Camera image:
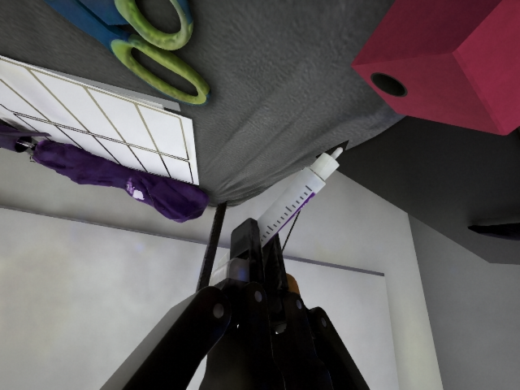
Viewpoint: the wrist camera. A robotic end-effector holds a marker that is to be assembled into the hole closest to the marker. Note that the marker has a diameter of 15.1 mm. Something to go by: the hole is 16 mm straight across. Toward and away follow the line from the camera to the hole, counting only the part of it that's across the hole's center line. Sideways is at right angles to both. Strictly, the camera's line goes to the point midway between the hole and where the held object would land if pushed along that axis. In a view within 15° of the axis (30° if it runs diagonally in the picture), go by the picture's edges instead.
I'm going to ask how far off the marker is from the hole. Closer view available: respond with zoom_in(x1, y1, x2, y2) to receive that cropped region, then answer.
zoom_in(260, 0, 490, 230)
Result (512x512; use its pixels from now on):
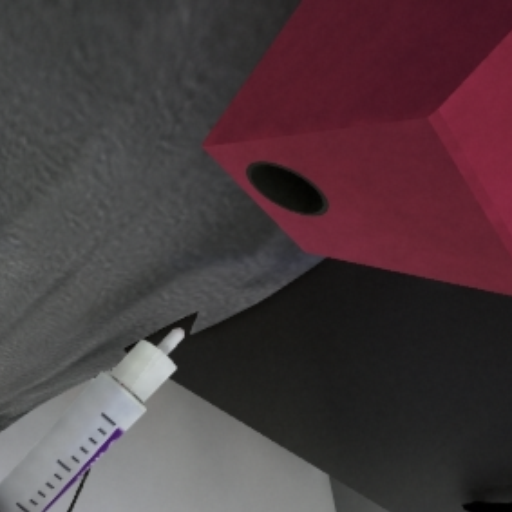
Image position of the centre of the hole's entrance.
(285, 189)
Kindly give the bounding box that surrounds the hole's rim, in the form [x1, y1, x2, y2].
[250, 165, 323, 212]
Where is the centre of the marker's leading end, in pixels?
(182, 329)
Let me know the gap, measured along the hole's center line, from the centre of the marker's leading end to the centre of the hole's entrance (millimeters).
32 mm
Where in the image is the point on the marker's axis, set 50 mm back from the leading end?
(45, 472)
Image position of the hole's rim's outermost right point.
(320, 210)
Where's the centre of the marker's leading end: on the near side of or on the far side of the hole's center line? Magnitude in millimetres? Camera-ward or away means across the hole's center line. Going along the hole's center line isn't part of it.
0 mm
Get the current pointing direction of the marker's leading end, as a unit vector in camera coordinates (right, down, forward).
[0.64, -0.73, -0.25]
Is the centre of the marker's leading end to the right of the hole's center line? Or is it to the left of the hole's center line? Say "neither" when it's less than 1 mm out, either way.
right
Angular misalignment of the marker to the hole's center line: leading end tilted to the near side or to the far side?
far side
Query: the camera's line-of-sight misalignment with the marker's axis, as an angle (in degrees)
76 deg
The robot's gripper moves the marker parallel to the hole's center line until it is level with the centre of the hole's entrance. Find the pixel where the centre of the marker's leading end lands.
(297, 196)
